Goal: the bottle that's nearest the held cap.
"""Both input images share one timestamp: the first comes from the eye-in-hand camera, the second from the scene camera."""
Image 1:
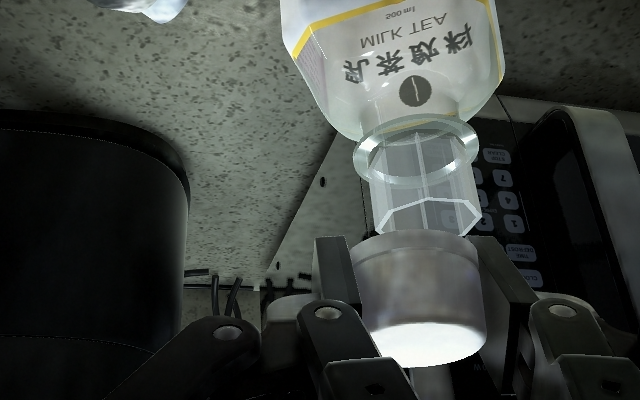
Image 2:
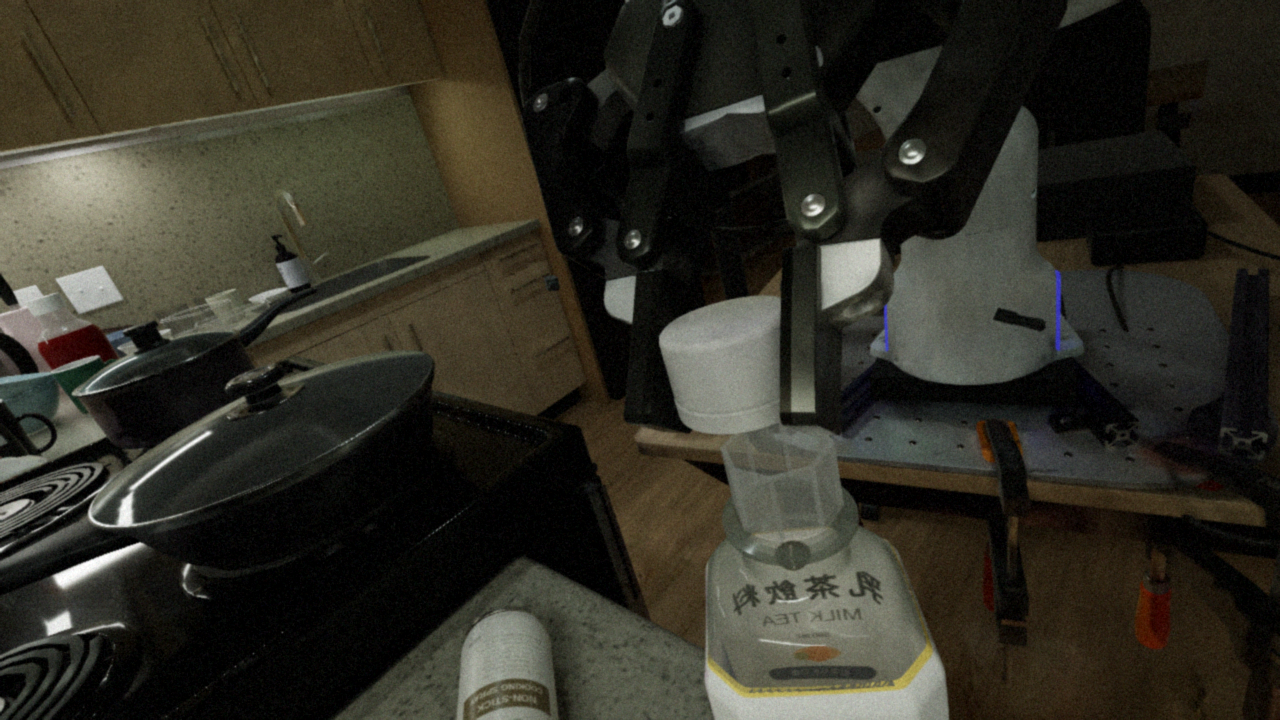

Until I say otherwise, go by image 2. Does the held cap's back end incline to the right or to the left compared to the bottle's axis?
Left
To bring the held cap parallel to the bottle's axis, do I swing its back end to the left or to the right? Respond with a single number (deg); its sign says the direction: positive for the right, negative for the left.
+3
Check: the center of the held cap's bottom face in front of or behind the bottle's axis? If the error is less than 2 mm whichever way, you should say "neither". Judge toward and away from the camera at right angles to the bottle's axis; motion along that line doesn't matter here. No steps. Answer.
Behind
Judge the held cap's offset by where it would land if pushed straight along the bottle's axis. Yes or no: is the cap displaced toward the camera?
No
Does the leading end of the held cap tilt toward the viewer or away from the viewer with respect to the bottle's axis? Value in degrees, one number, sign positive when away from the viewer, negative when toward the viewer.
-1
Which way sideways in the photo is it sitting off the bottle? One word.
left
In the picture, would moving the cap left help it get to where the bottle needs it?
No
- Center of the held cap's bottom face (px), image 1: (409, 258)
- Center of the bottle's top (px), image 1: (428, 223)
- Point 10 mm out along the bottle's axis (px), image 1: (434, 260)
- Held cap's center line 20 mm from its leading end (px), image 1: (417, 339)
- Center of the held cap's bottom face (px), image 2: (744, 401)
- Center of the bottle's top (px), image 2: (775, 445)
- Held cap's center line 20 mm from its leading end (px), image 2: (723, 326)
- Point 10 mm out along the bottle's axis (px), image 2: (768, 409)
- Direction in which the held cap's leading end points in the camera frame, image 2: [0.30, 0.88, 0.36]
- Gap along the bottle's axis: 10.3 mm
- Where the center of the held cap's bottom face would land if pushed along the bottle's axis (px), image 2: (751, 437)
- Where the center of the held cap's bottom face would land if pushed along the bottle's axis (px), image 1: (403, 220)
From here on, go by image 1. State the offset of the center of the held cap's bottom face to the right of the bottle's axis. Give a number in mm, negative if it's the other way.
-5.8
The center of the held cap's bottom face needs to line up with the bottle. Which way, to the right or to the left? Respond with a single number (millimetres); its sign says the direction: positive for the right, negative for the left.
+5.8
